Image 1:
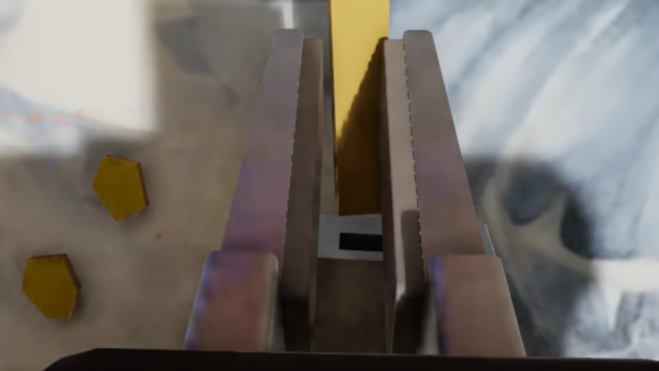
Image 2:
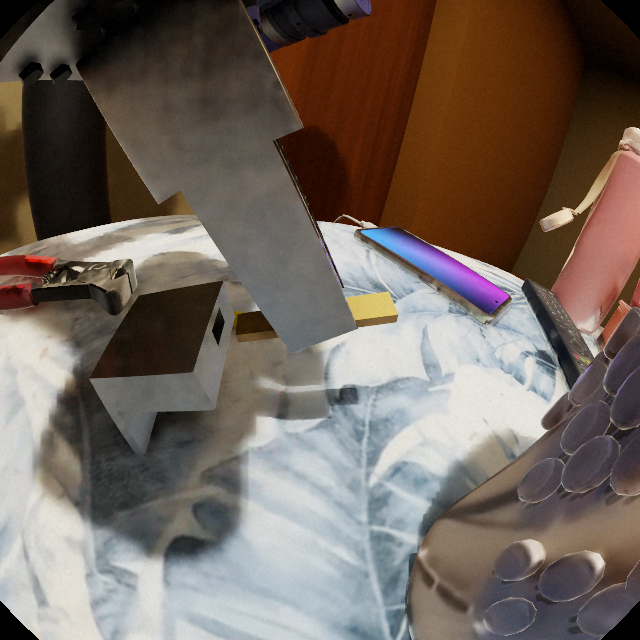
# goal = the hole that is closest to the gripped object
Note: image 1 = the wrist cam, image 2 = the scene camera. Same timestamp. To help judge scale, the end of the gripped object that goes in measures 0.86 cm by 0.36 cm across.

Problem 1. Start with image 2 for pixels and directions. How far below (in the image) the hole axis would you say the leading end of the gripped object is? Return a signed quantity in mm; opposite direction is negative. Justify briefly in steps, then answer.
Leading end at (237, 328), hole at (218, 326)
Gap along the axis ≈ 4.4 mm
Pushed straight in, it lands at (223, 330)
Its miss has a component of 4.3 px down in the image
Scale that way ≈ 3.49 px/mm
Offset = 4.3 / 3.49 = 1.2 mm
Final answer: 1.2

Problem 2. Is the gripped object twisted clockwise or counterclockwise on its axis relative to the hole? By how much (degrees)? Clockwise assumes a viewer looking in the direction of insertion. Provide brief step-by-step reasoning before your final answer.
Across its leading end, its midline runs from (237, 339) to (237, 318)
Matched to the hole, that would run from (236, 337) to (238, 319)
So it's rolled about 12° counterclockwise
Final answer: Counterclockwise, 12°

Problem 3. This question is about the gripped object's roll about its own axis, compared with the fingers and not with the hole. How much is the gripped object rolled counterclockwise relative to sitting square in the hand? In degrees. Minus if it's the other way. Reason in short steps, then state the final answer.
Across its leading end, its midline runs from (237, 339) to (237, 318)
Square in the fingers, that would run from (236, 337) to (238, 319)
So it's rolled about 11° counterclockwise
Final answer: 11

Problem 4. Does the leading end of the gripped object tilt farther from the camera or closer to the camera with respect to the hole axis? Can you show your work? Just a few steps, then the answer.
If it were straight, the gripped object would be seen about 74° from end-on
It's seen about 78° from end-on
Its tail end leans 78 - 74 = 4° farther from the camera, so its leading end points closer to the camera
Final answer: Closer

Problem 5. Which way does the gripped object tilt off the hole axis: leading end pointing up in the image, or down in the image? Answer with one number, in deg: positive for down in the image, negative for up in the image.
1

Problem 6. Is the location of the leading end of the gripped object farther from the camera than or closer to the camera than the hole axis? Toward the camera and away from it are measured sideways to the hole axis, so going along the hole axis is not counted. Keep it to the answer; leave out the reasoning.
Farther
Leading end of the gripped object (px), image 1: (358, 210)
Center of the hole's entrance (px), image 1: (369, 242)
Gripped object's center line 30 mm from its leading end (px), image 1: (358, 44)
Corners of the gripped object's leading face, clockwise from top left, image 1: (335, 208), (378, 204), (382, 213), (339, 218)
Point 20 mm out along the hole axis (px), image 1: (378, 139)
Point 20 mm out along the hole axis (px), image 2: (288, 317)
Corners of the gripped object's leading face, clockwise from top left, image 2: (236, 314), (239, 321), (238, 342), (235, 335)
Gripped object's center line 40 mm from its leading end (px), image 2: (373, 309)
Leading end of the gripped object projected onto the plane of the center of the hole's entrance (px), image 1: (357, 232)

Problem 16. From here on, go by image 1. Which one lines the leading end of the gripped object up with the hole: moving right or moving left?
Right
